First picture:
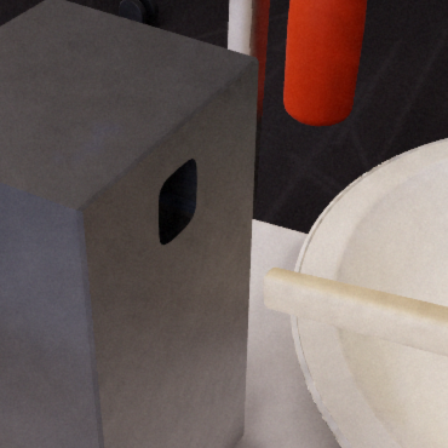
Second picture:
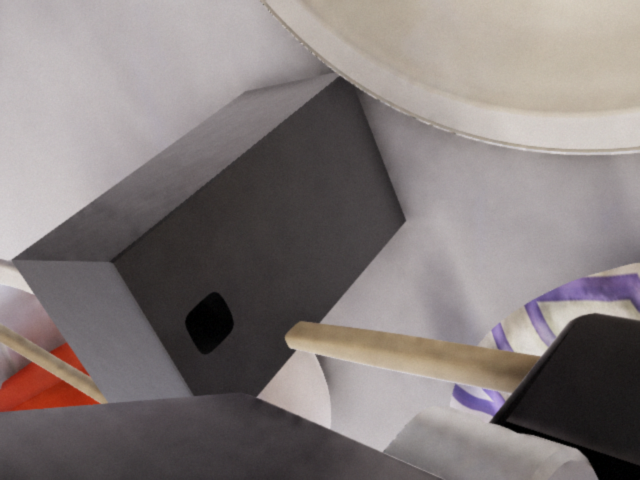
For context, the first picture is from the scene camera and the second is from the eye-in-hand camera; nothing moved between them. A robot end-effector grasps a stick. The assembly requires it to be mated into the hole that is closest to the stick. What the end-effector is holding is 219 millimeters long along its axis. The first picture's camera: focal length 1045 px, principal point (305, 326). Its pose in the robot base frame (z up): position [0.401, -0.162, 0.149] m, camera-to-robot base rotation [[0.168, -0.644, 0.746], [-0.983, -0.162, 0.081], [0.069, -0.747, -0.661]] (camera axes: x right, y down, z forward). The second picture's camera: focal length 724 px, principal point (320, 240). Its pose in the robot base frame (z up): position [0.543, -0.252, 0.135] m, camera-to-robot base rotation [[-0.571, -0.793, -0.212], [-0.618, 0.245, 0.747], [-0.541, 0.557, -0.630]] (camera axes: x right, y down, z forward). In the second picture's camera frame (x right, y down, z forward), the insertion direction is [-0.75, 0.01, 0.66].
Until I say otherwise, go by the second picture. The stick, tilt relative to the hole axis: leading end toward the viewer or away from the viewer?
away
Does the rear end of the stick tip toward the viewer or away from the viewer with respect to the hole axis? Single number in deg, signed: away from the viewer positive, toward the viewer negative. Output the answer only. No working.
-6
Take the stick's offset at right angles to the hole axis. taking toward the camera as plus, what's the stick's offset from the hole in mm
-6 mm
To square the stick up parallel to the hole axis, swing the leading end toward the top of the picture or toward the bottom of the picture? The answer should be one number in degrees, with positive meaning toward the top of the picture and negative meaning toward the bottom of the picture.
-2
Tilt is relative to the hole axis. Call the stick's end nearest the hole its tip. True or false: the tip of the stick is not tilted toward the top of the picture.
False
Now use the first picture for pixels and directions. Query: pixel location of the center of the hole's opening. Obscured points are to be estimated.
(178, 202)
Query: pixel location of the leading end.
(268, 286)
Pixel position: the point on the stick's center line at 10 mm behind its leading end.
(339, 304)
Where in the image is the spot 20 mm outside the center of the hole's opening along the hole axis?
(312, 249)
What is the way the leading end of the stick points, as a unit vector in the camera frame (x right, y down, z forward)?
[-0.91, -0.24, 0.33]
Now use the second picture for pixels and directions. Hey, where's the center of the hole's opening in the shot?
(210, 323)
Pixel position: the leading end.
(294, 334)
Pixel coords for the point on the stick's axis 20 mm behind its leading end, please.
(374, 348)
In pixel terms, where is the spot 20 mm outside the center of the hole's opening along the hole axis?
(285, 330)
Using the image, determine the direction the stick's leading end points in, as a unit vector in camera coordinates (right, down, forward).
[-0.68, -0.02, 0.73]
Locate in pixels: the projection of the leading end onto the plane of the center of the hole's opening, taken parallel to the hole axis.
(234, 328)
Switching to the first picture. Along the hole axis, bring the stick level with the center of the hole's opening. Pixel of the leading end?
(159, 246)
